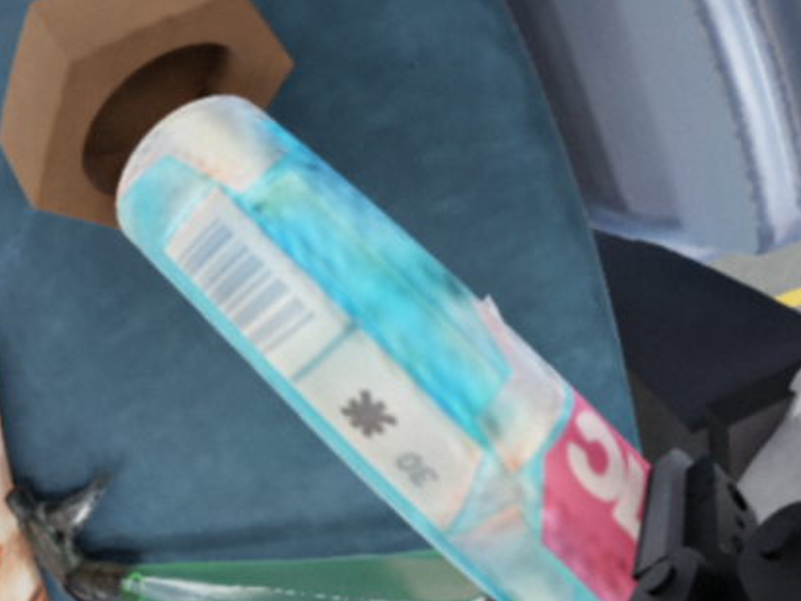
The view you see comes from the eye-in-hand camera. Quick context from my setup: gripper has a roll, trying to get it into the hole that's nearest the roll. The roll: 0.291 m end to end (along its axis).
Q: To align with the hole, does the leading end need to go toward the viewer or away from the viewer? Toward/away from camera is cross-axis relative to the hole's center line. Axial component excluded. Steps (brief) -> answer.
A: Leading end at (187, 168), hole at (168, 123)
Gap along the axis ≈ 10.6 mm
Pushed straight in, it lands at (169, 145)
Its miss has a component of 16.9 px away from the viewer
Scale that way ≈ 2.17 px/mm
Offset = 16.9 / 2.17 = 7.8 mm
Final answer: Toward
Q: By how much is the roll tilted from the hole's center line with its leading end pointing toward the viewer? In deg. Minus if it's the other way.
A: -7
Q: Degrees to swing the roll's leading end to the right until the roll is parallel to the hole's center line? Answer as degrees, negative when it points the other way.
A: 6
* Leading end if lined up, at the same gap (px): (188, 147)
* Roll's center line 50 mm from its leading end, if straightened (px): (297, 304)
